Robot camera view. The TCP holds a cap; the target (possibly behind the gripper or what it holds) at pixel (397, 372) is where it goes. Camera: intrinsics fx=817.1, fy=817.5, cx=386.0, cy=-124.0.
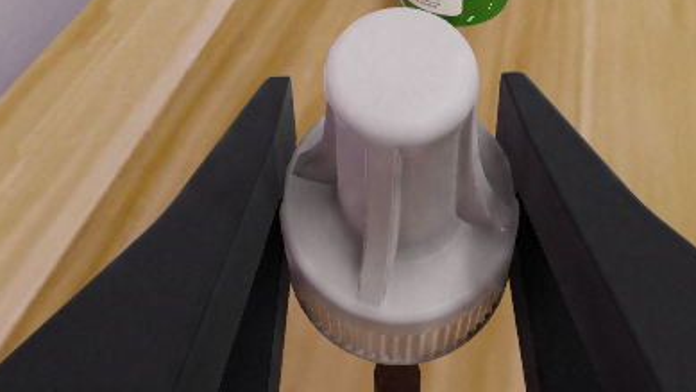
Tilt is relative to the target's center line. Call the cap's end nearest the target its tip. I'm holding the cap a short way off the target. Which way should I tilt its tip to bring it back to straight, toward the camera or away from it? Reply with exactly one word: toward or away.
toward
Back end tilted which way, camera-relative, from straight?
Toward the camera.
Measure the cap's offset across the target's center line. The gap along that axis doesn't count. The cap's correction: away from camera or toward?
Away from the camera.
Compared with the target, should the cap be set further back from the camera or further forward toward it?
Further back
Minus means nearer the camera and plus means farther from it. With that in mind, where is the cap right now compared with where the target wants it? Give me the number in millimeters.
-1.7 mm
